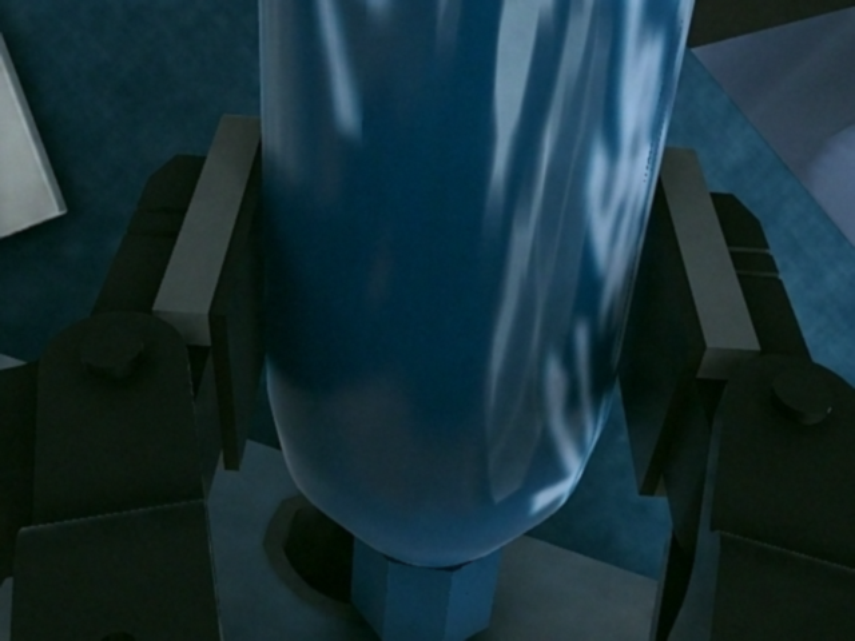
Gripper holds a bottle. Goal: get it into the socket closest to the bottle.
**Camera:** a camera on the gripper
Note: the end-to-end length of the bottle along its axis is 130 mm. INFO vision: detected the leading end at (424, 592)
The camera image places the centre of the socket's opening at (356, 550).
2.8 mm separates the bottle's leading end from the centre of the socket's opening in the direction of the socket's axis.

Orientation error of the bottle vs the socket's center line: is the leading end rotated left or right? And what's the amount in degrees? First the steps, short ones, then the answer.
Leading end at (424, 592)
50 mm back along its center line: (450, 304)
If it were straight, that would be at (542, 302)
The difference has a component of 85.4 px left
At about 8.25 px/mm, that's 85.4 / 8.25 = 10.4 mm
Its tail end leans asin(10.4 / 50) = 12° that way, so its leading end points right
Answer: 12° right
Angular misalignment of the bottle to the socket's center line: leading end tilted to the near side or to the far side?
far side
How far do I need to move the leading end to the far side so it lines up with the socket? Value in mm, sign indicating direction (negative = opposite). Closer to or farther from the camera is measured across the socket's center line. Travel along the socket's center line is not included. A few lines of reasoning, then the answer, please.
Leading end at (424, 592), socket at (356, 550)
Gap along the axis ≈ 2.8 mm
Pushed straight in, it lands at (418, 605)
Its miss has a component of 28.2 px to the near side
Scale that way ≈ 4.53 px/mm
Offset = 28.2 / 4.53 = 6.2 mm
Answer: +6.2
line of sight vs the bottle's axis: 42°
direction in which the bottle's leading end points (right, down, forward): [-0.07, 0.83, 0.55]
